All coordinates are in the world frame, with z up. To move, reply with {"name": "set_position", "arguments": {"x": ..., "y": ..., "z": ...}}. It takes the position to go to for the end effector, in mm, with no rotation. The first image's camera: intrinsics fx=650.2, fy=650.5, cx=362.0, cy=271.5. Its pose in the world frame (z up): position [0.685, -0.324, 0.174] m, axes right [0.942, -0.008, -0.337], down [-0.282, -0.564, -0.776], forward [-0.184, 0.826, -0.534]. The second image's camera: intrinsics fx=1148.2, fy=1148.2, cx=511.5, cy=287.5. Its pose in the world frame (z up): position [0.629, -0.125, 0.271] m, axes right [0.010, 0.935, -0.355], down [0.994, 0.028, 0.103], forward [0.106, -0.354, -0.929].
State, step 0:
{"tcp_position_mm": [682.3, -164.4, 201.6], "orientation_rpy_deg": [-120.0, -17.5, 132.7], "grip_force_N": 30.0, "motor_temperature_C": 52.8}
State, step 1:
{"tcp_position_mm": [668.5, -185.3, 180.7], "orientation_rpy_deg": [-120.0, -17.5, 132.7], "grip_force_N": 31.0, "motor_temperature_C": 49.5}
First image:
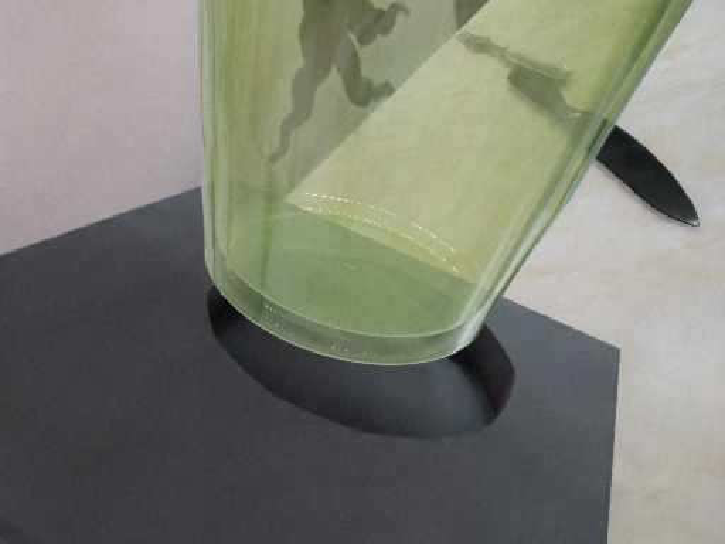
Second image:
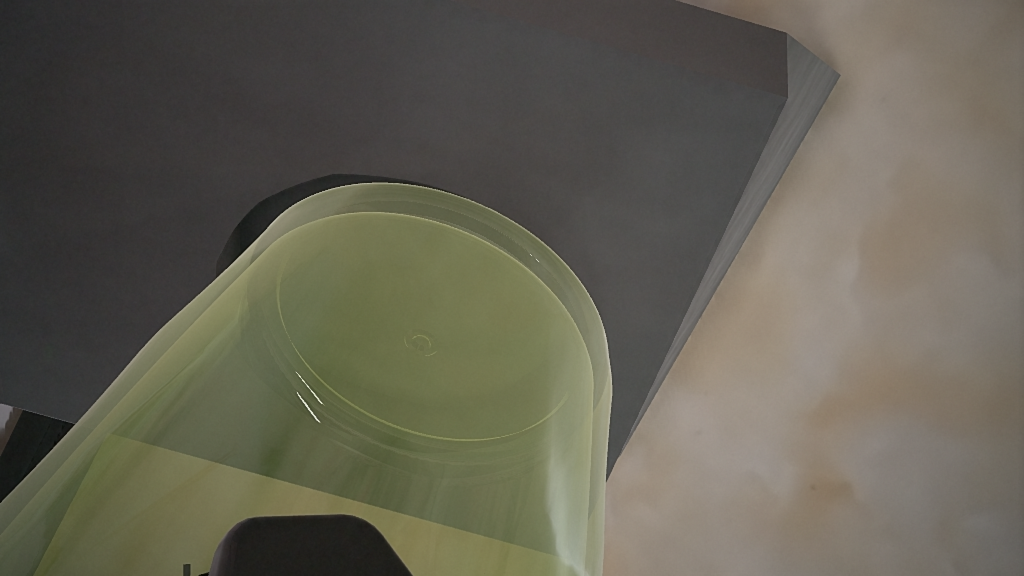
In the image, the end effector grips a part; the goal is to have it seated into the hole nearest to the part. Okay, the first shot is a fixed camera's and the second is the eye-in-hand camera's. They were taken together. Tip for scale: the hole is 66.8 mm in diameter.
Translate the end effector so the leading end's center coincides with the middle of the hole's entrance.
{"name": "set_position", "arguments": {"x": 669.8, "y": -194.5, "z": 172.8}}
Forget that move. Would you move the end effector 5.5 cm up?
{"name": "set_position", "arguments": {"x": 668.5, "y": -185.3, "z": 235.7}}
